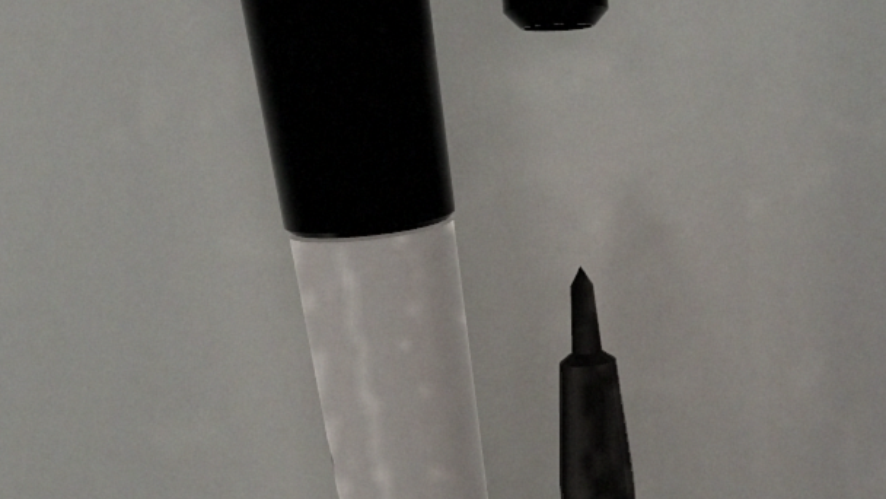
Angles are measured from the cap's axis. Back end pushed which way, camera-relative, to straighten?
Away from the camera.
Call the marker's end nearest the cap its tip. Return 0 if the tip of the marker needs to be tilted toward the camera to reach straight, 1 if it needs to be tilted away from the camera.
0
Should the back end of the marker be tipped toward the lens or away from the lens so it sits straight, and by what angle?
Away from the lens, 10°
